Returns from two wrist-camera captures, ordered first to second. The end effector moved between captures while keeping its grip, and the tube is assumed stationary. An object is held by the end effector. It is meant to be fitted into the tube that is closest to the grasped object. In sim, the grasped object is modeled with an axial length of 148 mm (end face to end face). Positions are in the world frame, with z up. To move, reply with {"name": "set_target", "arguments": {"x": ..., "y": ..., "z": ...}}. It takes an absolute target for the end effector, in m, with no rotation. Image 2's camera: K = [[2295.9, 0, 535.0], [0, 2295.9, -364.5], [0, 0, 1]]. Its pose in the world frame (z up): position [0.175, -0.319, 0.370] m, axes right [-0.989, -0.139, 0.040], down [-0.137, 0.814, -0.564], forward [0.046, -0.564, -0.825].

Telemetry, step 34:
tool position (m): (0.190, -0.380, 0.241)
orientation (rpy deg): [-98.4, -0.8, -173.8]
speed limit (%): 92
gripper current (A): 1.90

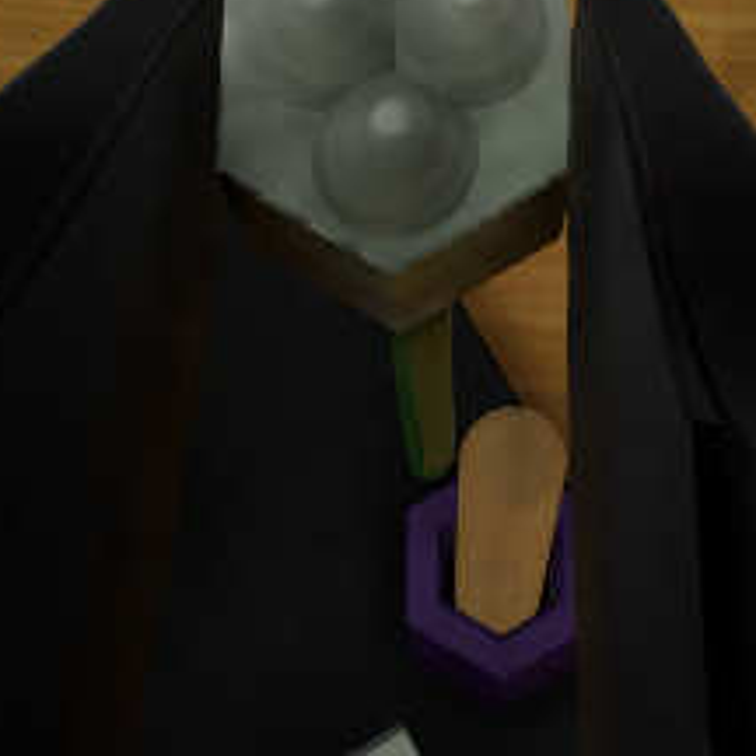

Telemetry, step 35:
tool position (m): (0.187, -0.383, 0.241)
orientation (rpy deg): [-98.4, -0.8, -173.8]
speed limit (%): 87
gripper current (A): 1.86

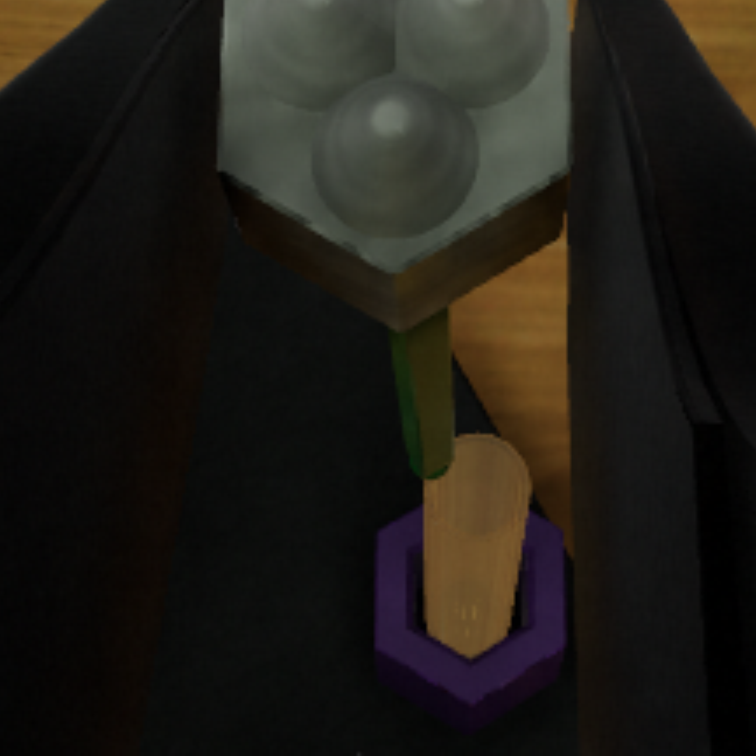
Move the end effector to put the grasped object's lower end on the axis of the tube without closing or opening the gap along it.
{"name": "set_target", "arguments": {"x": 0.182, "y": -0.387, "z": 0.241}}

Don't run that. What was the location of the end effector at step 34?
(0.190, -0.380, 0.241)

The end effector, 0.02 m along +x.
{"name": "set_target", "arguments": {"x": 0.207, "y": -0.383, "z": 0.241}}
